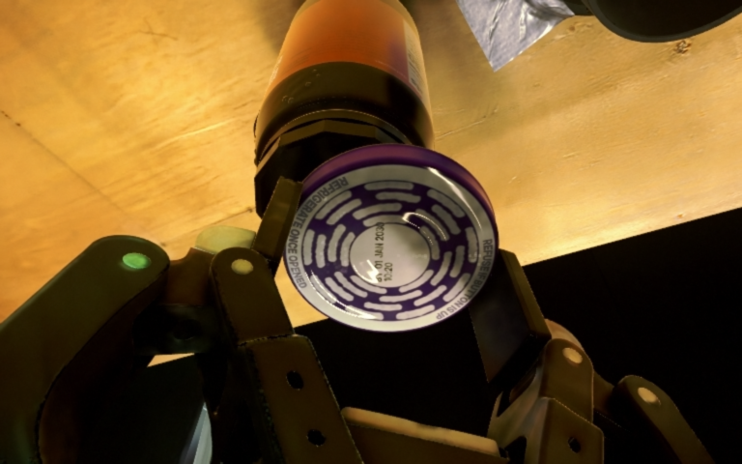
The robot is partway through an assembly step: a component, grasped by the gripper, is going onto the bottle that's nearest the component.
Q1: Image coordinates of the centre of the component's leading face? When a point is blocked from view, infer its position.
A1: (389, 241)
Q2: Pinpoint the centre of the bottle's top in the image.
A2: (340, 206)
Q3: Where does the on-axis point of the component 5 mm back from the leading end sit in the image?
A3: (389, 250)
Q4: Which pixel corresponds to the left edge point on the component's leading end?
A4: (283, 237)
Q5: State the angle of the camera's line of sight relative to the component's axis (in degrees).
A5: 36 deg
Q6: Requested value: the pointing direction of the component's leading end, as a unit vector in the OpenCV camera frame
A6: [0.01, -0.57, 0.82]
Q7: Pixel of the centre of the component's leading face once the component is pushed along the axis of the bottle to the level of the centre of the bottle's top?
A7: (388, 205)
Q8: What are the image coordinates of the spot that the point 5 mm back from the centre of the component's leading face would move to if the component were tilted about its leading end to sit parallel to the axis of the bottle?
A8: (389, 252)
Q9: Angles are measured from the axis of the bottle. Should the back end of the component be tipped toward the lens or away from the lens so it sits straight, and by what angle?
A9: Away from the lens, 11°
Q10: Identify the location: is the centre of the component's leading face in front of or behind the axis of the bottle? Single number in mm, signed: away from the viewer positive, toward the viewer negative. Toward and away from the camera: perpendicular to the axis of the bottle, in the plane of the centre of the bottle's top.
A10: -1
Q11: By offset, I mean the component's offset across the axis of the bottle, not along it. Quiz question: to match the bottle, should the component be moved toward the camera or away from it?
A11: Away from it
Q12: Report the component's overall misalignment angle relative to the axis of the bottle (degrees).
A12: 11 deg
